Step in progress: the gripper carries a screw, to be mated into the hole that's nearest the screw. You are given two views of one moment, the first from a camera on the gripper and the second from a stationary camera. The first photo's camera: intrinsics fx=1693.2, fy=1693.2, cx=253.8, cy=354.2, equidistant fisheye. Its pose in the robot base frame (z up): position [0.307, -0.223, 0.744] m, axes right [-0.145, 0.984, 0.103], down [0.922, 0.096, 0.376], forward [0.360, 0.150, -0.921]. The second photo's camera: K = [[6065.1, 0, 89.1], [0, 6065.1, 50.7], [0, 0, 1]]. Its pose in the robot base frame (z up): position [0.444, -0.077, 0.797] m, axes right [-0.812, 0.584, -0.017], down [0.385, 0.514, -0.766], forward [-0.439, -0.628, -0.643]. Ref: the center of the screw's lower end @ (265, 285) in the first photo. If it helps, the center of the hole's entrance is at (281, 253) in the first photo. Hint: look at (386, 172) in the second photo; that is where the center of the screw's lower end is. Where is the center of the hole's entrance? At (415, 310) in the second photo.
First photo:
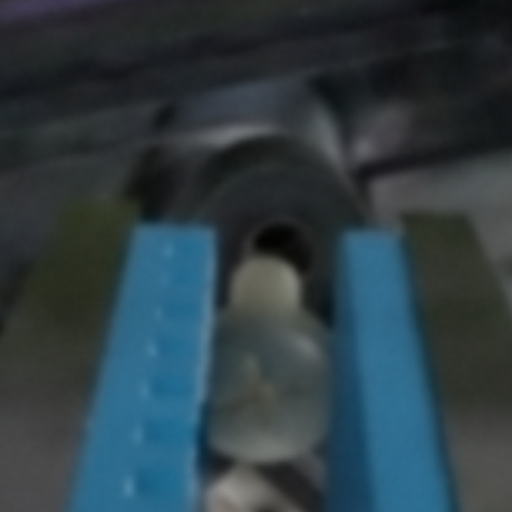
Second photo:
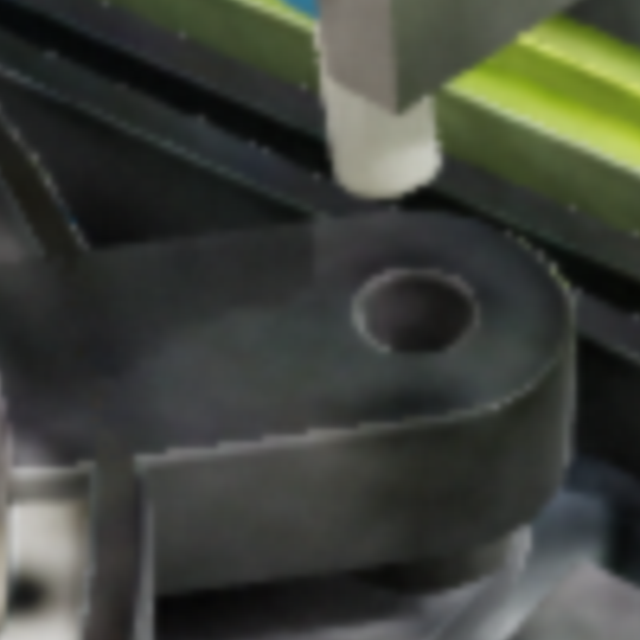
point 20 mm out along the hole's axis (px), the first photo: (327, 378)
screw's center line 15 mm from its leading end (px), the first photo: (261, 396)
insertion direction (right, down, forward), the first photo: [-0.10, -0.38, 0.92]
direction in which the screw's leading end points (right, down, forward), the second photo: [0.13, 0.80, 0.59]
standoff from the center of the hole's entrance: 5.8 mm
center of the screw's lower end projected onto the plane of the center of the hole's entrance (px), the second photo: (384, 289)
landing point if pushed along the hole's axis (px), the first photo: (255, 254)
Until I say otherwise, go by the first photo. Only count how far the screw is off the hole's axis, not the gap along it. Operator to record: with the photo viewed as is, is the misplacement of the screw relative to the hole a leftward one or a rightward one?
Leftward
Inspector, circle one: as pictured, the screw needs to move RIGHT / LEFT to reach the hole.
Right
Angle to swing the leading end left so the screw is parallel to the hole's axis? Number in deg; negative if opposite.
+7
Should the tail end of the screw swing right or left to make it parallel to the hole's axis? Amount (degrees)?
right, 7 degrees
